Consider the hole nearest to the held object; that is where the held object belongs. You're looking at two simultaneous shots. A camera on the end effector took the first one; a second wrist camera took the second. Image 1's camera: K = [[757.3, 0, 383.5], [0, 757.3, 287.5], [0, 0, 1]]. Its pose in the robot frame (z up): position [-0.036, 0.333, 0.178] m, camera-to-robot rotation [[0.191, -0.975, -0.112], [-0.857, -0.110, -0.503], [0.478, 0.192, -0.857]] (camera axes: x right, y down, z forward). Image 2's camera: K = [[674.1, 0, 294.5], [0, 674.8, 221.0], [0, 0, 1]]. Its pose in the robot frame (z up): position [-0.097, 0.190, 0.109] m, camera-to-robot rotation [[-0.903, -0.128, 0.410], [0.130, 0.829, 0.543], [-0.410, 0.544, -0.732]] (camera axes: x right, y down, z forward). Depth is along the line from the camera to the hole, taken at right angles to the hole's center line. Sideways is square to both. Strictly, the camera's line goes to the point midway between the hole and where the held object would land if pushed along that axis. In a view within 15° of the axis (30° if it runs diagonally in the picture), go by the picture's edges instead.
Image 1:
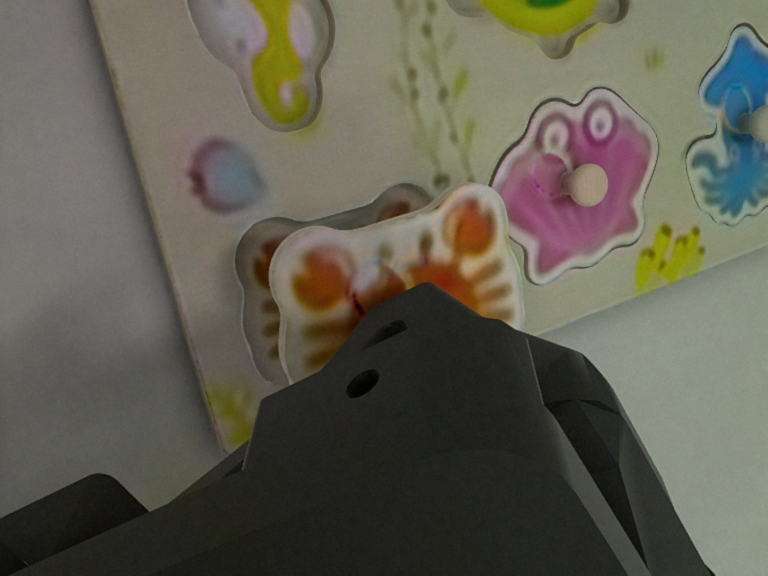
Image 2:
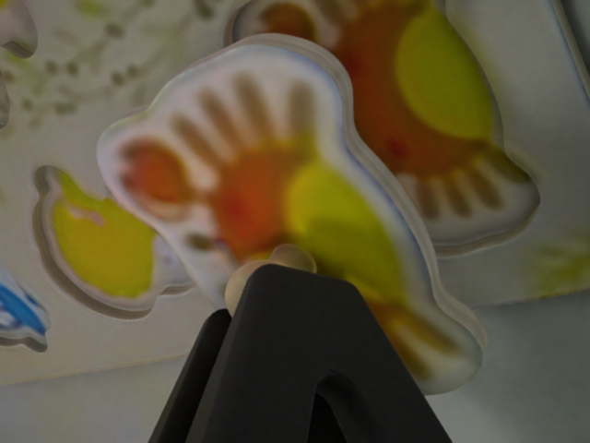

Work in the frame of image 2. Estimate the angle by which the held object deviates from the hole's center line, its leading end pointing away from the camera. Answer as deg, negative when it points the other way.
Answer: -1

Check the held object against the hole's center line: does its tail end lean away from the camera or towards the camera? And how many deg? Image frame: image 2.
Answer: 1° away

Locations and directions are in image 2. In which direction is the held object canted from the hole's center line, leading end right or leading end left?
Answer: Left

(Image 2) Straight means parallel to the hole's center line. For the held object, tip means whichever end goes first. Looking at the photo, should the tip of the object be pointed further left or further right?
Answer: It should be pointed further right.

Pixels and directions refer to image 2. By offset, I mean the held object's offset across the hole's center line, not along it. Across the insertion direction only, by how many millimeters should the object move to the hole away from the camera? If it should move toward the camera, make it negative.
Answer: -4.5 mm
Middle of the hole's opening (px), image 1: (350, 283)
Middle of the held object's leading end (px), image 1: (401, 300)
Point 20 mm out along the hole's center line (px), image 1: (388, 299)
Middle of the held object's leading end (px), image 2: (291, 244)
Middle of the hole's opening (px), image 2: (374, 124)
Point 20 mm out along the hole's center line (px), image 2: (332, 181)
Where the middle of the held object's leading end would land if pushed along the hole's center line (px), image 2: (364, 143)
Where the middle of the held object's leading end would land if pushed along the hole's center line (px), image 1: (338, 273)

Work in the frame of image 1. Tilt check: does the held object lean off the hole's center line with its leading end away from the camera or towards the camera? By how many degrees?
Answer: 1° away
